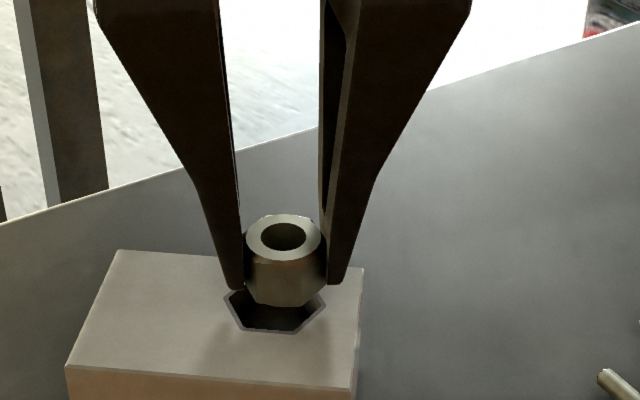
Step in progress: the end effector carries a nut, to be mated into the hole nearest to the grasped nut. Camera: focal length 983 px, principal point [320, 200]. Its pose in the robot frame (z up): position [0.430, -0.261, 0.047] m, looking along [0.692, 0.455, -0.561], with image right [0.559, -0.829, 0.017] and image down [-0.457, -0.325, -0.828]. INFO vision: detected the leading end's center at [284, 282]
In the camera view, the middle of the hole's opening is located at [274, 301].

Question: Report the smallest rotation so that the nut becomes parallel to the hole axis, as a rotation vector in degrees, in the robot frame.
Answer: [-1, 2, 0]
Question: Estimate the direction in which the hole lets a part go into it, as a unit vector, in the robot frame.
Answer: [0.00, 0.00, -1.00]
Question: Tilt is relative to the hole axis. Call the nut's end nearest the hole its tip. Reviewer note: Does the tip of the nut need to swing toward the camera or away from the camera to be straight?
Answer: The tip needs to swing 2° toward the camera.
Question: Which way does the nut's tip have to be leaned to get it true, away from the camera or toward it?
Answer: Toward
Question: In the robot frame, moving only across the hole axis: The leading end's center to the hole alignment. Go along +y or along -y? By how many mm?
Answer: +y, 1.0 mm
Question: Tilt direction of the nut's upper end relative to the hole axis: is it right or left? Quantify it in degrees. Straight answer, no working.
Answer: Left, 1 degree
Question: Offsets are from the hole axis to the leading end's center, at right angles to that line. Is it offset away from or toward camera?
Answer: Away
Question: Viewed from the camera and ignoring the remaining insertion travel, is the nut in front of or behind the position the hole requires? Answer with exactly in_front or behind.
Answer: behind
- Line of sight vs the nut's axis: 49 degrees
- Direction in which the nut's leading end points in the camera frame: [-0.01, 0.81, 0.58]
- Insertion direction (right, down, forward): [-0.02, 0.83, 0.56]
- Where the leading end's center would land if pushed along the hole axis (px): [284, 298]
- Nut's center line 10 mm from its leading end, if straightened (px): [284, 247]
